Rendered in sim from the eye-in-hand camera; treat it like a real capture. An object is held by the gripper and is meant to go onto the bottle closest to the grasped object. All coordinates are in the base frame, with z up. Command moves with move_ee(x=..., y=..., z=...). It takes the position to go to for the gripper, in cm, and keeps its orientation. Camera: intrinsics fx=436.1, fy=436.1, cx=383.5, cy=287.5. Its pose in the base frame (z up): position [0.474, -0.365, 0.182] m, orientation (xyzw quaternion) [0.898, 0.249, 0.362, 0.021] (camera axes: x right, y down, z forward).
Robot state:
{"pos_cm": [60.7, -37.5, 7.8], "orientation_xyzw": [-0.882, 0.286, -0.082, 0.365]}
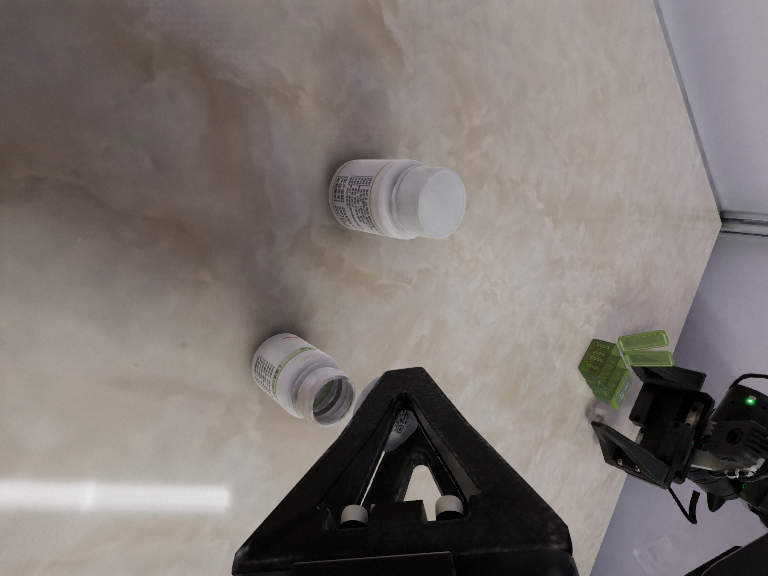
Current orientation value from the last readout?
[-0.882, 0.286, -0.082, 0.365]

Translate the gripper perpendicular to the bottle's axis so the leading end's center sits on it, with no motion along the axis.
move_ee(x=60.3, y=-38.3, z=7.8)

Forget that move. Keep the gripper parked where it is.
move_ee(x=60.7, y=-37.5, z=7.8)
